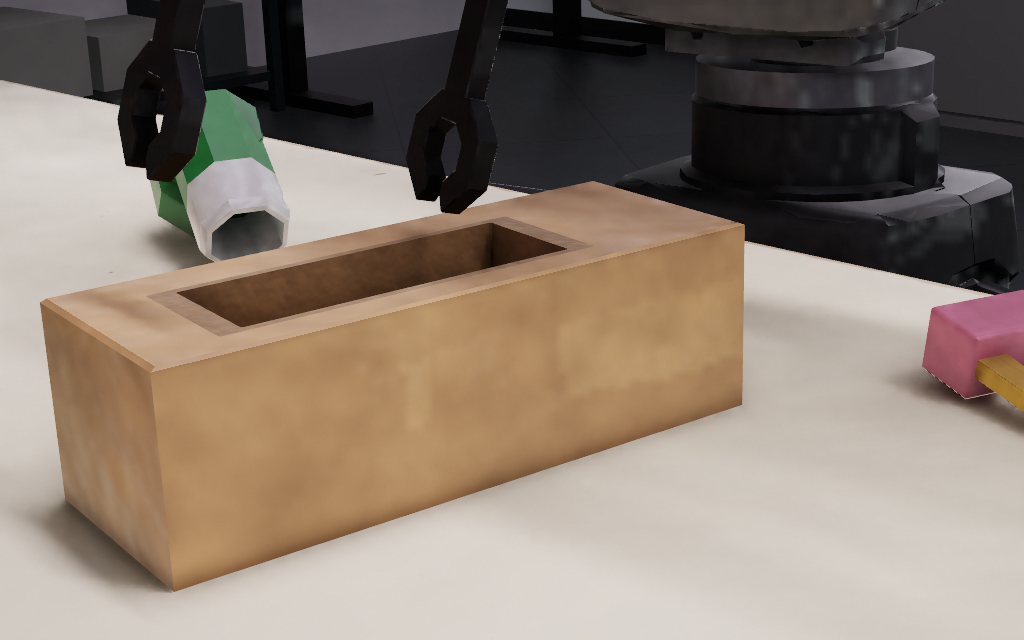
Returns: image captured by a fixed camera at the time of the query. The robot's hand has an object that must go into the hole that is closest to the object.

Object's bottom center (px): [302, 191]
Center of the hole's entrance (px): [377, 270]
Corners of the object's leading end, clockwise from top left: [120, 163], [430, 199], [465, 216], [150, 182]
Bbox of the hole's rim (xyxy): [175, 222, 568, 327]
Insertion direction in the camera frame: [0.03, 0.95, 0.32]
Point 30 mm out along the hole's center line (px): [367, 99]
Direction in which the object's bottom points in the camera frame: [-0.24, 0.94, 0.22]
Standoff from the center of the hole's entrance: 14.1 mm
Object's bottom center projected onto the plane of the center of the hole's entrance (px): [307, 270]
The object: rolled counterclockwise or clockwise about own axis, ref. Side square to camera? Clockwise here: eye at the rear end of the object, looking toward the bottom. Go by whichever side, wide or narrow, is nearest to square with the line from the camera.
Counterclockwise
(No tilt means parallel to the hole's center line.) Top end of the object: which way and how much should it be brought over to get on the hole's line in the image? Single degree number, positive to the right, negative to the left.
-16.2°
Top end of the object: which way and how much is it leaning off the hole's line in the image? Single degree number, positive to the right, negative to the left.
16.2°
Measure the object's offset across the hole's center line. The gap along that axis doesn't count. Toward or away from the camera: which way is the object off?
Away from the camera
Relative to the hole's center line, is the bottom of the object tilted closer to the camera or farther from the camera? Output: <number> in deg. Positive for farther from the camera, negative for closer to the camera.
-3.6
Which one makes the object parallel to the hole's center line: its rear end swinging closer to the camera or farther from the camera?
Closer
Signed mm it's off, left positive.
12.0 mm
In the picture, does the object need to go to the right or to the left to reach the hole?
It needs to go to the right.
